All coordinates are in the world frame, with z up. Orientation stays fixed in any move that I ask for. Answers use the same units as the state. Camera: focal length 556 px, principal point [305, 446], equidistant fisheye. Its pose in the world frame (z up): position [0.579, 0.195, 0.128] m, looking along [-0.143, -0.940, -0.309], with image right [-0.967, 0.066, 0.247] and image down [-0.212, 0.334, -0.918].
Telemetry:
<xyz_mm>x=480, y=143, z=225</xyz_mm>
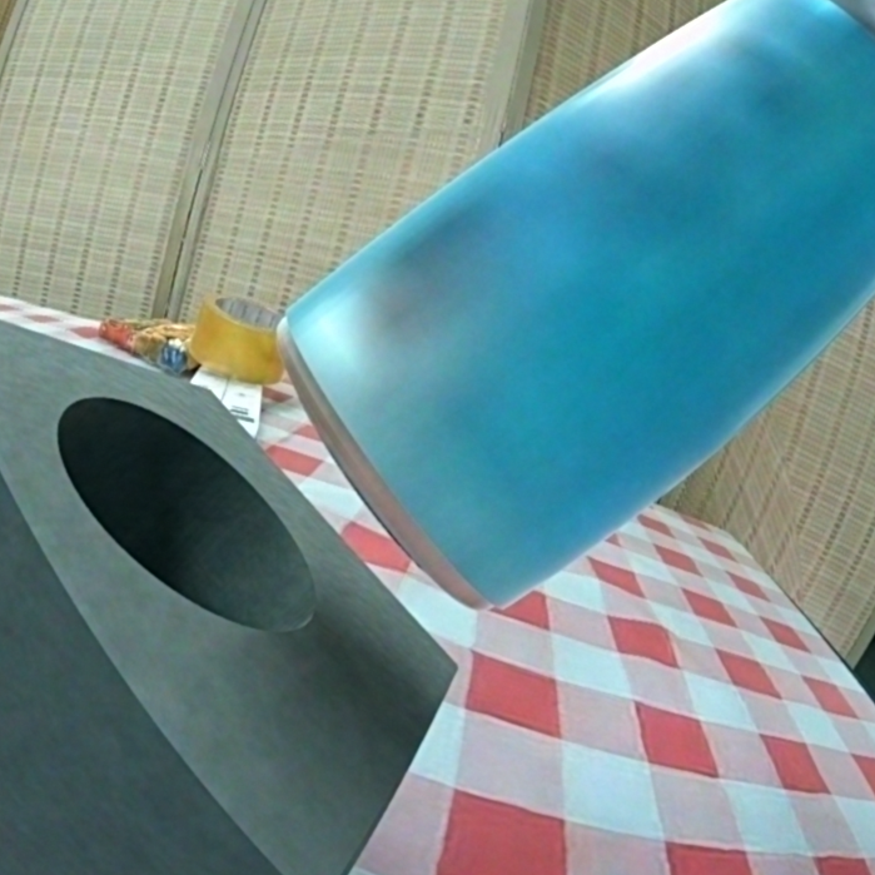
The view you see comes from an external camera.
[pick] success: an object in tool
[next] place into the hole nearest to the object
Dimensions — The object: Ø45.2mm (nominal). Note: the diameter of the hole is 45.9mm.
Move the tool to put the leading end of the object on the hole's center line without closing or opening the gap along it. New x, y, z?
x=491, y=134, z=231
